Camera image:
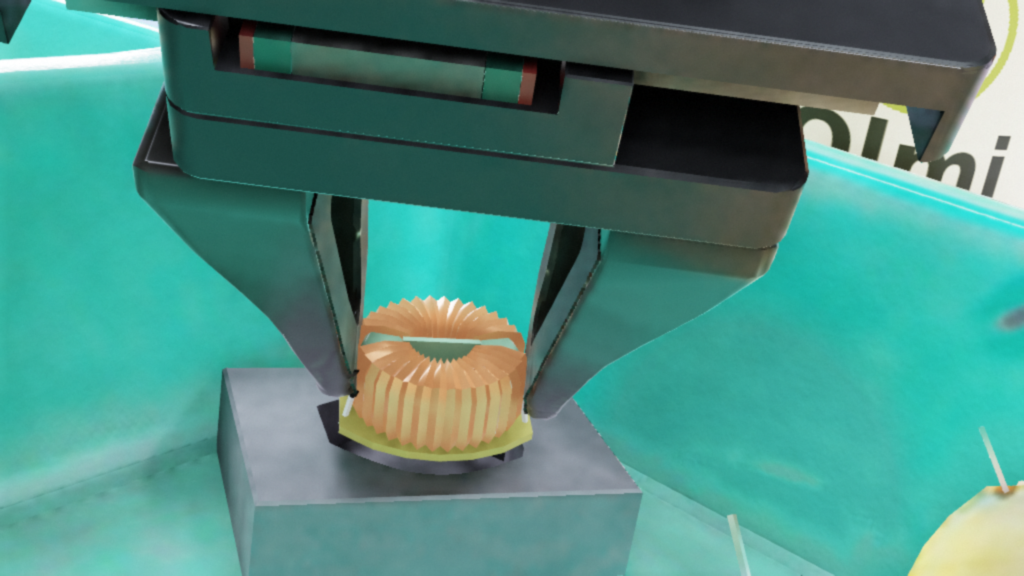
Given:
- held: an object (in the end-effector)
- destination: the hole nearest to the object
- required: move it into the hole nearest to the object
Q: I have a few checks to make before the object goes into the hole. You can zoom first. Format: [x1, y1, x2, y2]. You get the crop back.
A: [200, 126, 650, 576]
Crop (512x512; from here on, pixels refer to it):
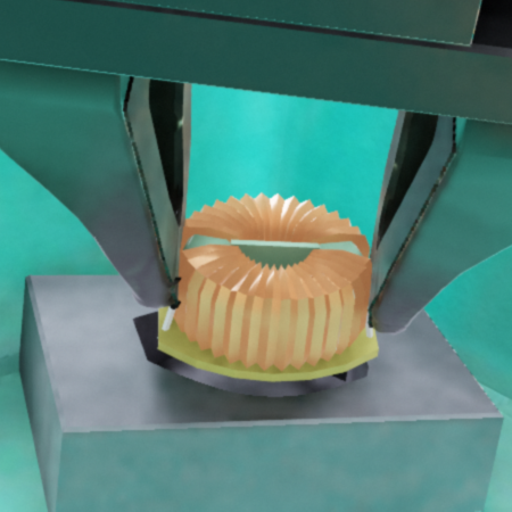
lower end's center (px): [263, 326]
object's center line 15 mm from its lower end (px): [272, 244]
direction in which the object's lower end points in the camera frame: [-0.12, 0.86, 0.50]
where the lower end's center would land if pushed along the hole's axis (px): [259, 352]

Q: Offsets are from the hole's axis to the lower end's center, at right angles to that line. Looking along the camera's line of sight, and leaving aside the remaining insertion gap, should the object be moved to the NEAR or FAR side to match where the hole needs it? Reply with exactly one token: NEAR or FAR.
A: FAR

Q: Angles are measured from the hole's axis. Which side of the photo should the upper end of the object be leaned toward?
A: The right.

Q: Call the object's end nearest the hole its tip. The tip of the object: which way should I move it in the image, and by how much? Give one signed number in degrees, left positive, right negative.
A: 2°

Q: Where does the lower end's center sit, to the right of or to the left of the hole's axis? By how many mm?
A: right, 0.8 mm

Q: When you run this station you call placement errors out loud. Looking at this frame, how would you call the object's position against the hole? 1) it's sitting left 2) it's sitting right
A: 2

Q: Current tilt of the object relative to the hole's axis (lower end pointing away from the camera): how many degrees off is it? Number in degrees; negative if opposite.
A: +9
